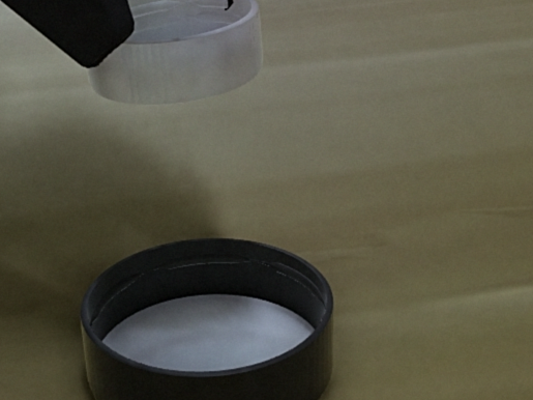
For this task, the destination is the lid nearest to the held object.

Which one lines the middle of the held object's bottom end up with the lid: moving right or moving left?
Right
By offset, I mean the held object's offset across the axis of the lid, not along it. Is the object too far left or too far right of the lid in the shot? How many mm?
Left, 3 mm
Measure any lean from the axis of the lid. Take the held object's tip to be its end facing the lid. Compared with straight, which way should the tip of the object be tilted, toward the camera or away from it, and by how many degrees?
Away from the camera, 2°
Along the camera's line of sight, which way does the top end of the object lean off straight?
Away from the camera
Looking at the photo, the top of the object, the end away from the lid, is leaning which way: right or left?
left
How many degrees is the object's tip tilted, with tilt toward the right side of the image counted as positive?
3°
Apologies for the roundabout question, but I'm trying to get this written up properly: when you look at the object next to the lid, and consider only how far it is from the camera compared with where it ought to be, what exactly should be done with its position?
Move it closer to the camera
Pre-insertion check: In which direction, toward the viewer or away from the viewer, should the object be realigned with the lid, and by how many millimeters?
Toward the viewer, 18 mm
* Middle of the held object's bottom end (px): [176, 75]
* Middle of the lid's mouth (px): [206, 299]
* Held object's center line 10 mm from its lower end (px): [169, 19]
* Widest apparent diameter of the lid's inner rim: 239 px
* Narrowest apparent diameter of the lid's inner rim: 130 px
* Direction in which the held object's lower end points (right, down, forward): [0.10, 0.91, 0.40]
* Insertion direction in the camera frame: [0.05, 0.90, 0.43]
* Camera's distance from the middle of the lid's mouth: 20.2 cm
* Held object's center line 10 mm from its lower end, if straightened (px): [173, 19]
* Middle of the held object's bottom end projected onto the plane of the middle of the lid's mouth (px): [187, 247]
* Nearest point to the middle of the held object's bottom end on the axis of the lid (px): [196, 116]
